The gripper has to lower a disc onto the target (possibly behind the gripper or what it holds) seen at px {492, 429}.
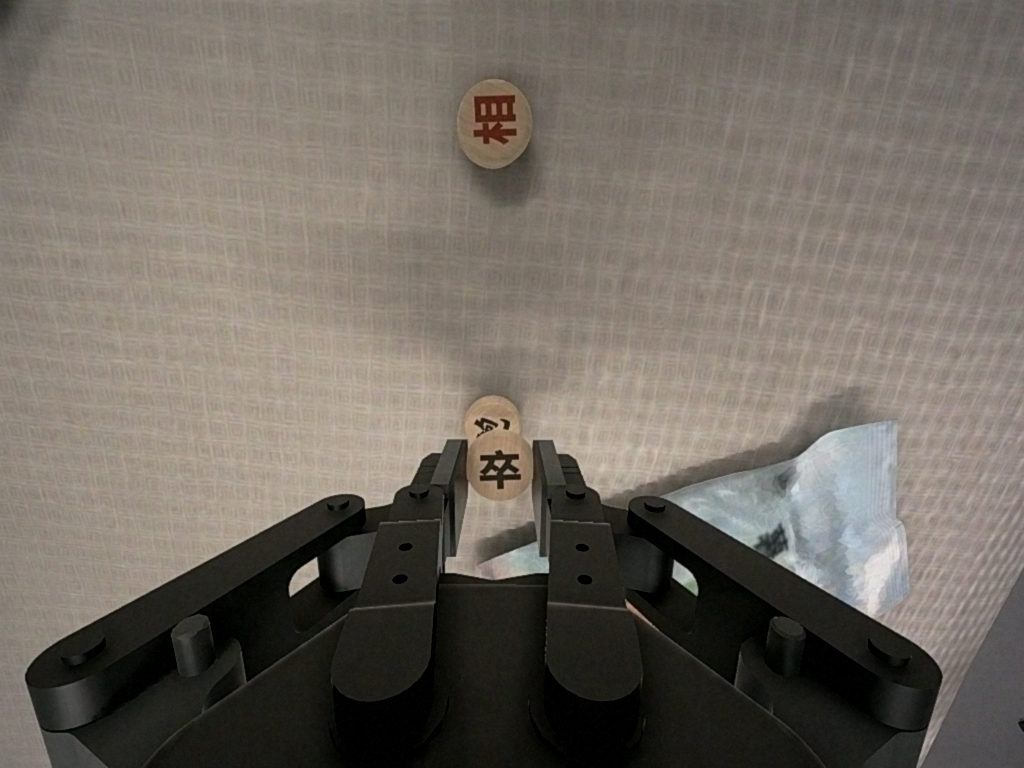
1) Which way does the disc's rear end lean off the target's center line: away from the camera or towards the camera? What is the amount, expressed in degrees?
towards, 11°

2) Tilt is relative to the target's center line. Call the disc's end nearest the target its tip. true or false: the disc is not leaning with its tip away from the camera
false

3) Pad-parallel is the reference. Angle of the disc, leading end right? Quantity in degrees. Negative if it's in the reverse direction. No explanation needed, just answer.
0

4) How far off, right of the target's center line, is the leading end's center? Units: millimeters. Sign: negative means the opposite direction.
3

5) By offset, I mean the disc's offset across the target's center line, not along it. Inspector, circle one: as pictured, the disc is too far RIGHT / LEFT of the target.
Right

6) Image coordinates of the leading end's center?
(500, 459)

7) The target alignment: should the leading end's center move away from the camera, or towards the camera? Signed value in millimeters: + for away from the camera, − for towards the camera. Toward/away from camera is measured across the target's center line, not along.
2

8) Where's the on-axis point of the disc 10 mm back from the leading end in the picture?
(500, 469)

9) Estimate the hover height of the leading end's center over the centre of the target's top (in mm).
30 mm

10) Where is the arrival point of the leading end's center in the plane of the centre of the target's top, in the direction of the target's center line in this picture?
(500, 423)

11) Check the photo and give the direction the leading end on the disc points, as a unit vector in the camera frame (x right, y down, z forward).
[-0.01, -0.15, 0.99]
